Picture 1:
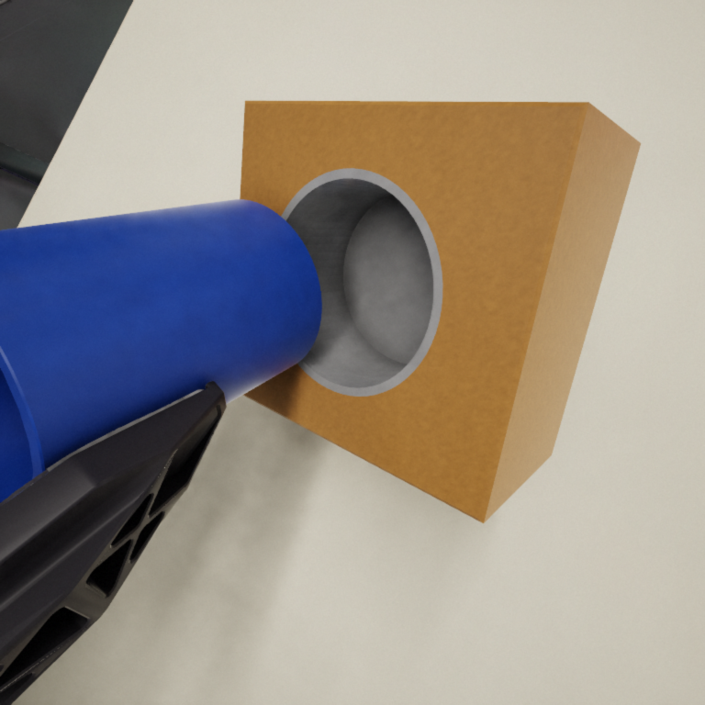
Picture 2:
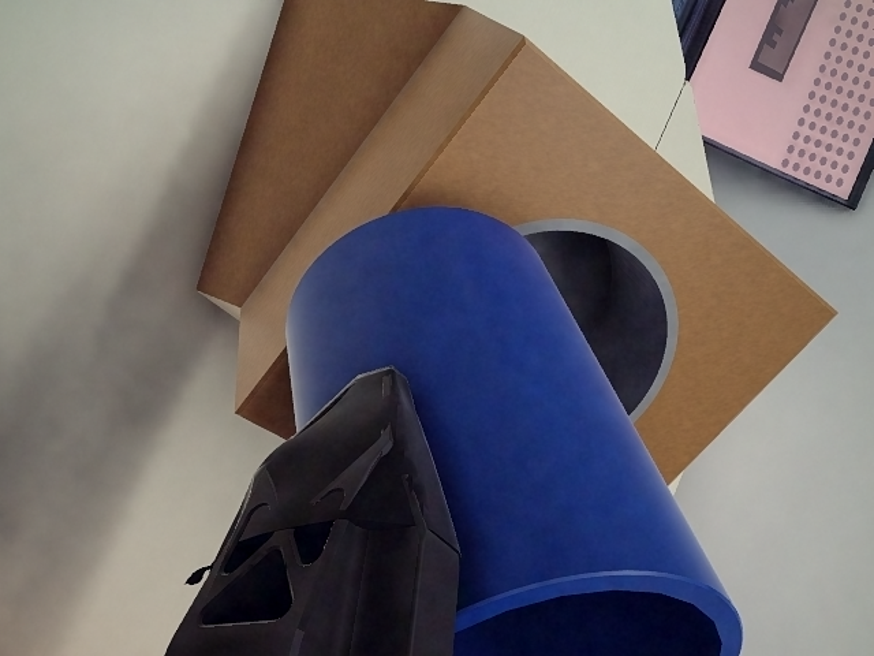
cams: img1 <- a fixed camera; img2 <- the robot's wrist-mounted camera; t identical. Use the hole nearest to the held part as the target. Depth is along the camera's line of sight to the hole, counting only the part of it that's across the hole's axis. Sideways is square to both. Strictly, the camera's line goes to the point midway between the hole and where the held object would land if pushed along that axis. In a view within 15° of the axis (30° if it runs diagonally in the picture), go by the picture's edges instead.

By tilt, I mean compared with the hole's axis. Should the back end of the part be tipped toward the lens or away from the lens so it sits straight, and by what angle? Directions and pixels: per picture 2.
Toward the lens, 11°
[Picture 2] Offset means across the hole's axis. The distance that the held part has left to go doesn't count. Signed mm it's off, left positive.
19 mm
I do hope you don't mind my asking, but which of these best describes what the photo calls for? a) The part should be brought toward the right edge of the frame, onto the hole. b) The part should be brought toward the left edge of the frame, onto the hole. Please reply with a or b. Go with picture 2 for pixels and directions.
a
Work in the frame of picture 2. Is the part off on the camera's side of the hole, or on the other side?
the camera's side
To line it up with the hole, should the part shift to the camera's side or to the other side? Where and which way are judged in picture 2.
the other side
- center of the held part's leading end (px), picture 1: [250, 289]
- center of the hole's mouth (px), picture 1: [343, 287]
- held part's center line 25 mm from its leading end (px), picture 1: [182, 313]
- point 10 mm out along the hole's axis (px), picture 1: [316, 290]
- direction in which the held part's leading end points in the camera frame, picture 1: [0.52, -0.33, 0.79]
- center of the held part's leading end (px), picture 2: [421, 323]
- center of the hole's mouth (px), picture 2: [543, 354]
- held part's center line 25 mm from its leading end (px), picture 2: [451, 417]
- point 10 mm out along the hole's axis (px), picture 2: [558, 378]
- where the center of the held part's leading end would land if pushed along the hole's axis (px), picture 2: [416, 308]
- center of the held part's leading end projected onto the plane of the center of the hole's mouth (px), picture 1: [268, 288]
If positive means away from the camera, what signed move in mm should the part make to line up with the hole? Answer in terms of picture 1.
-29 mm
